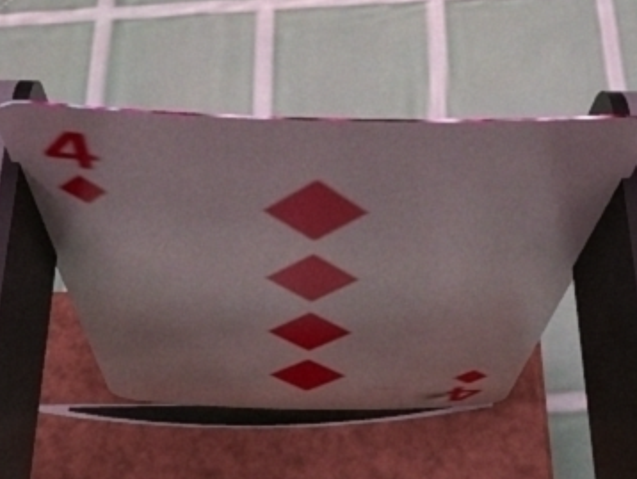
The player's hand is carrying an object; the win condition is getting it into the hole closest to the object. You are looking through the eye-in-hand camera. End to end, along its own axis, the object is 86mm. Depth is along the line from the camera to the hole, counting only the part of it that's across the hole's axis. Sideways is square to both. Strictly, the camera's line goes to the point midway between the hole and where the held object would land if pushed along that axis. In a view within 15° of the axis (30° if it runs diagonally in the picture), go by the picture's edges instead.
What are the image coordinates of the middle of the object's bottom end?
(307, 404)

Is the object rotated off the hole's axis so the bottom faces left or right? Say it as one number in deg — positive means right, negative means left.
-6

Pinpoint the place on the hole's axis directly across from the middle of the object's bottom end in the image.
(251, 403)

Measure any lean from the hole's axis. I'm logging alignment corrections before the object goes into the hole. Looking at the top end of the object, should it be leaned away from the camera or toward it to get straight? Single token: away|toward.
away

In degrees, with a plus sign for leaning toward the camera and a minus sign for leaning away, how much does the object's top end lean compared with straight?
+2°

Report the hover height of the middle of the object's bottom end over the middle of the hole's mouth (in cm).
0.63

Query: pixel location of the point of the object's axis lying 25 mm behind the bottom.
(310, 348)

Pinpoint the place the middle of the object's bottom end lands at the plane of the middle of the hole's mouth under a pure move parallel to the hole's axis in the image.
(311, 416)

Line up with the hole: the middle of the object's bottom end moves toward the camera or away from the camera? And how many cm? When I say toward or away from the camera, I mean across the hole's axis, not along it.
0.33 cm away

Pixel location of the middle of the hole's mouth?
(257, 415)

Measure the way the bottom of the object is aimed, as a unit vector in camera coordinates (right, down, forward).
[0.00, 0.52, 0.85]

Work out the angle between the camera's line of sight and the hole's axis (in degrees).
17
